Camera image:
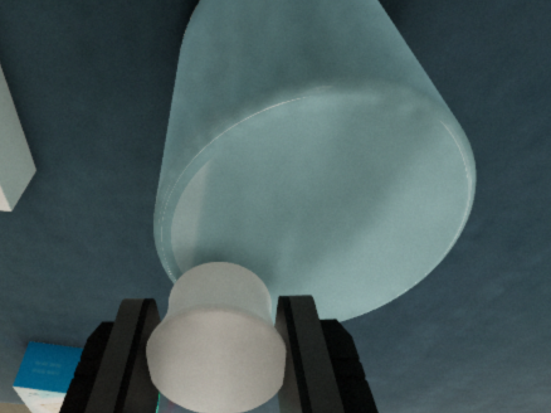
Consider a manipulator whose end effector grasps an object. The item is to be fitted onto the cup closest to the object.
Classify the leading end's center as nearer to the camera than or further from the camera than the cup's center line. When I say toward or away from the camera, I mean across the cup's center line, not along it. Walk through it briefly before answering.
Leading end at (219, 309), cup at (297, 248)
Gap along the axis ≈ 7.0 mm
Pushed straight on, it lands at (220, 290)
Its miss has a component of 36.0 px further from the camera
Scale that way ≈ 2.69 px/mm
Offset = 36.0 / 2.69 = 13.4 mm
Answer: Further
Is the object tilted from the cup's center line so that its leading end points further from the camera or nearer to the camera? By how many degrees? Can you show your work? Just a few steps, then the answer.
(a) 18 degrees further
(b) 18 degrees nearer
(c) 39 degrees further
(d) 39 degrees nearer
If it were straight, the object would be seen about 52° from end-on
It's seen about 34° from end-on
Its back end leans 52 - 34 = 18° nearer to the camera, so its leading end points further from the camera
Answer: a
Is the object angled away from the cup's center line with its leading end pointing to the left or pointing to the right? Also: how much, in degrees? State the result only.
Left, 2 degrees
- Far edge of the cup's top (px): (290, 331)
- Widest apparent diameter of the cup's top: 334 px
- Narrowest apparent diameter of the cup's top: 240 px
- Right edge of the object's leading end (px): (272, 306)
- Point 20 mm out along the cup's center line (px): (307, 314)
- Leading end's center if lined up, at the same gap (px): (301, 269)
